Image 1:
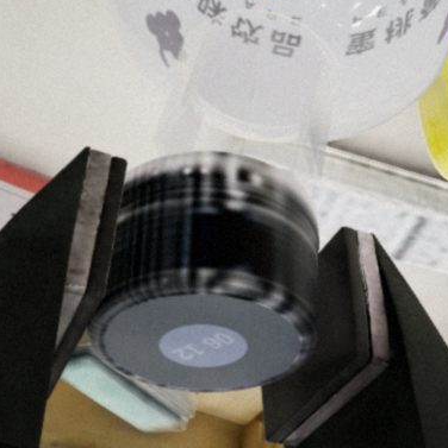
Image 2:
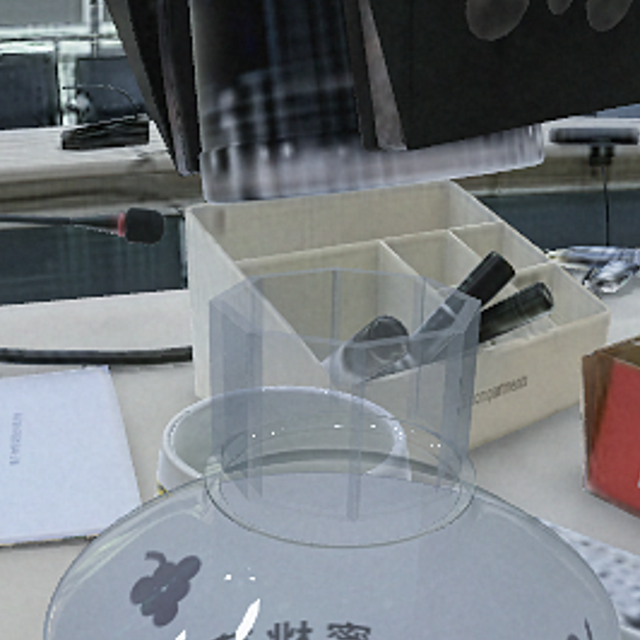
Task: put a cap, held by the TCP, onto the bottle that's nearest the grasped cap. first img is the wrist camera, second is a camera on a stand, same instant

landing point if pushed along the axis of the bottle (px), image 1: (224, 166)
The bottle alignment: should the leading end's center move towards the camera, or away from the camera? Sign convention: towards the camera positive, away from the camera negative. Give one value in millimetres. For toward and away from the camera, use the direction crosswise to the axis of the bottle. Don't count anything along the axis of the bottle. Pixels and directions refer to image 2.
0
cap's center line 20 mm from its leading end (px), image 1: (202, 344)
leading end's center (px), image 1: (208, 222)
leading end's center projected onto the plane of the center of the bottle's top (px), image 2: (372, 299)
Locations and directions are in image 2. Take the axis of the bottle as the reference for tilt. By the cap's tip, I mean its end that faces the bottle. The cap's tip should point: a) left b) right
a
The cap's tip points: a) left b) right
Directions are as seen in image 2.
b
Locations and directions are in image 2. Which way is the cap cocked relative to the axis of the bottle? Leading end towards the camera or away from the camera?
towards
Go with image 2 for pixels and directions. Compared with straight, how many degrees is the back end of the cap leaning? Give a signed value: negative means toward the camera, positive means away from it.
+6°
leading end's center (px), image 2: (375, 180)
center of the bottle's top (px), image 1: (235, 160)
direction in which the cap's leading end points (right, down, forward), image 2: [0.13, 0.98, 0.13]
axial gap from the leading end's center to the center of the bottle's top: 12 mm
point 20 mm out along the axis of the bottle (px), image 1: (207, 264)
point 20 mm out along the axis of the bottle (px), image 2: (351, 88)
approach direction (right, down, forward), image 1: [0.17, -0.76, 0.63]
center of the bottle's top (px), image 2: (347, 300)
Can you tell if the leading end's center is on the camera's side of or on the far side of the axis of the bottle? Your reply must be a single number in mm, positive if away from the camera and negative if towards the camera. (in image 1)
2
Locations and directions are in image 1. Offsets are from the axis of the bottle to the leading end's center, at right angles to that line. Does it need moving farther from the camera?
No.
